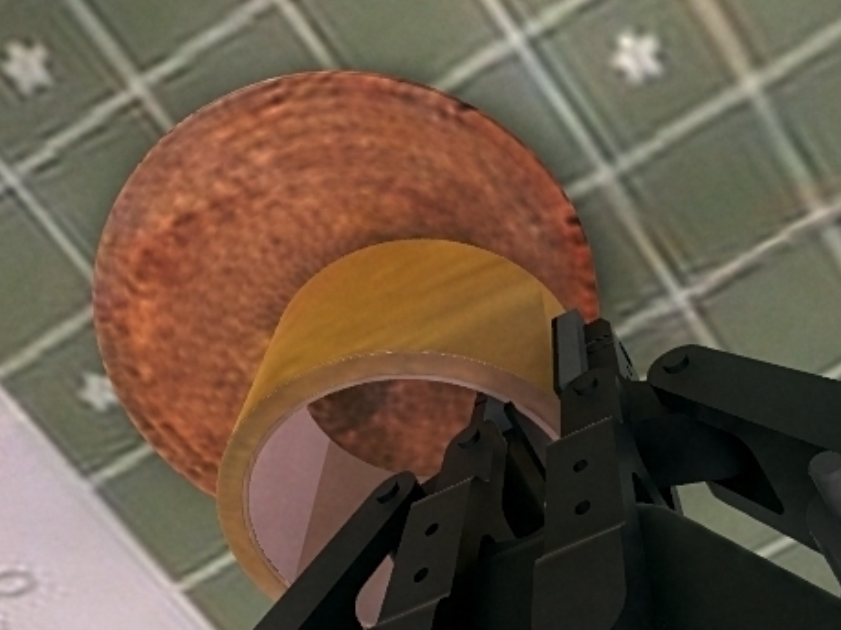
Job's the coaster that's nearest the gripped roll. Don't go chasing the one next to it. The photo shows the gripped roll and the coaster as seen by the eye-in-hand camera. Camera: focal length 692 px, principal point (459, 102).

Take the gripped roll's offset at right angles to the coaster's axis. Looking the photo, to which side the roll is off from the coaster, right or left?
Right

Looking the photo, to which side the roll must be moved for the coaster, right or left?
Left

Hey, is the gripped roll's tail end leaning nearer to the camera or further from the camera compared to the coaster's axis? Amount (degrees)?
7.0° further

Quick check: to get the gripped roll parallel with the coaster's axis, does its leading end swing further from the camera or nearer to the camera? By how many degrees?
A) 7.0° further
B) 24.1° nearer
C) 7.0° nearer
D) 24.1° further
A

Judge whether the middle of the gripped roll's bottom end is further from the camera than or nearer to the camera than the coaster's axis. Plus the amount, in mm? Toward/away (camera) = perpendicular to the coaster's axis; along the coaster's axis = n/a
4.5 mm further

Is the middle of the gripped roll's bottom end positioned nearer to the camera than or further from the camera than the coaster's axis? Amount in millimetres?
4.5 mm further
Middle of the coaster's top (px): (344, 324)
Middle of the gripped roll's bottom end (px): (426, 375)
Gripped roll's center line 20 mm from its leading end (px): (421, 428)
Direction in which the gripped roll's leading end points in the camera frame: [0.02, -0.32, 0.95]
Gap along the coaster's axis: 11.5 mm
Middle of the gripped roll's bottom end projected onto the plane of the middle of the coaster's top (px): (428, 353)
